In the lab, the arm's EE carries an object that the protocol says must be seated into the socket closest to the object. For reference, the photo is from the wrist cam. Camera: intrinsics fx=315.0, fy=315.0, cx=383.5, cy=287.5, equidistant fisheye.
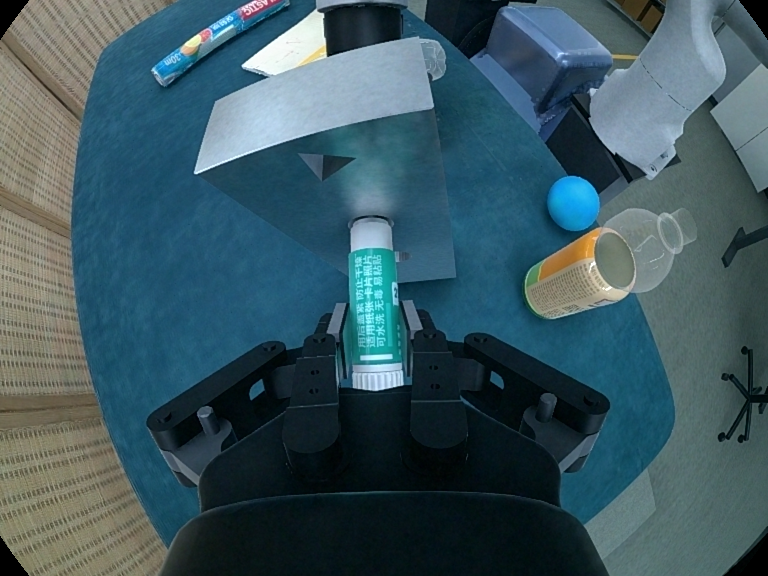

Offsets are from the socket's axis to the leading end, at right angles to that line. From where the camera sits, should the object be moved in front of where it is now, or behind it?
behind

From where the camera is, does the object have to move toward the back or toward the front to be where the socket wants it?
back
